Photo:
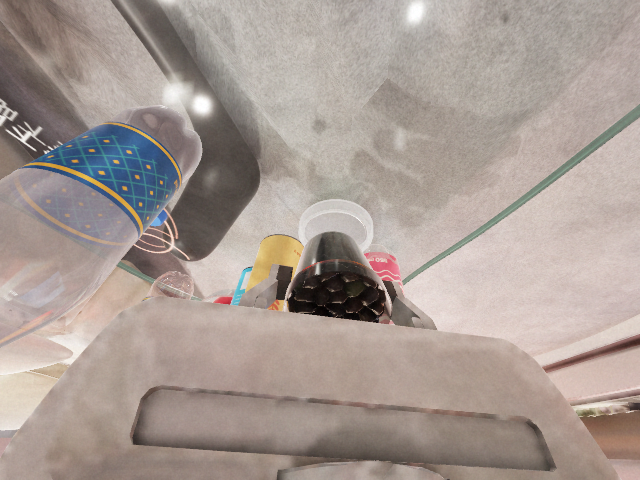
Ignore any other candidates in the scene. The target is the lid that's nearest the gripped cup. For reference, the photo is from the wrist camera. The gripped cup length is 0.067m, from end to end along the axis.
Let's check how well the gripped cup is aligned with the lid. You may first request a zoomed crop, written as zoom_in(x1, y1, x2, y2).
zoom_in(270, 160, 490, 380)
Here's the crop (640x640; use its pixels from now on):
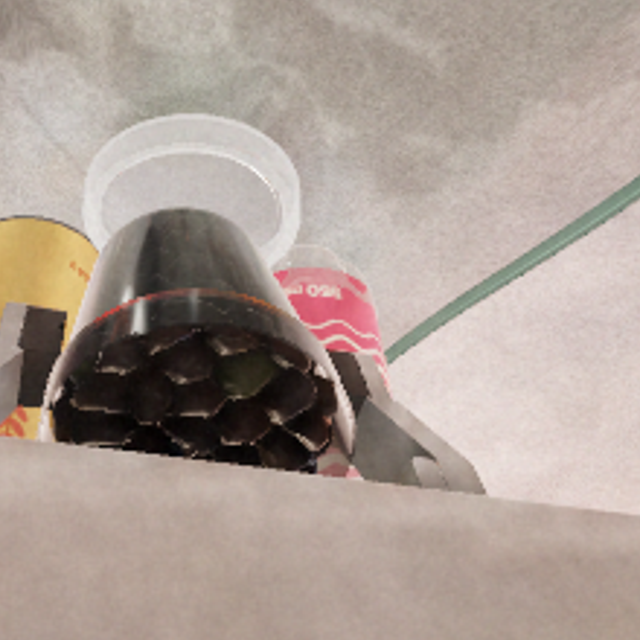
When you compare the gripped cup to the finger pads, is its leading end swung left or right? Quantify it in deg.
right, 1 deg
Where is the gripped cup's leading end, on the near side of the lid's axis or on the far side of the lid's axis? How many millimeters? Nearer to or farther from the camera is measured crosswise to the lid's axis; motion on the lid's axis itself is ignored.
far side, 0.5 mm
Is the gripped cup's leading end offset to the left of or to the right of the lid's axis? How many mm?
left, 2.7 mm
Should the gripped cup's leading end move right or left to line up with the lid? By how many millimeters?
right, 2.7 mm
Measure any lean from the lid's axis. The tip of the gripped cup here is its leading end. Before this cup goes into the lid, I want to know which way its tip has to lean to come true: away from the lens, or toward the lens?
Toward the lens
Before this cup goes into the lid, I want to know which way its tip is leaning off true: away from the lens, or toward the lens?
Away from the lens
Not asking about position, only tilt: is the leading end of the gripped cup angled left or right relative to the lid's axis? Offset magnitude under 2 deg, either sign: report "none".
left
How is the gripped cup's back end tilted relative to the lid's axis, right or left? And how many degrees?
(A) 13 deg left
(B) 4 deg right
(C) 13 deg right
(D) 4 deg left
B
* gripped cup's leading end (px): (178, 282)
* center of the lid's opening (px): (190, 224)
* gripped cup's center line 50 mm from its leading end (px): (190, 397)
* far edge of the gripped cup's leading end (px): (178, 351)
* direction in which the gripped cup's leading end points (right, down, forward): [-0.01, -0.46, 0.89]
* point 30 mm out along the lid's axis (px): (187, 300)
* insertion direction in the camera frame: [0.07, -0.74, 0.67]
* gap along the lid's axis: 23.3 mm
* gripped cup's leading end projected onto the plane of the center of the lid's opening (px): (181, 225)
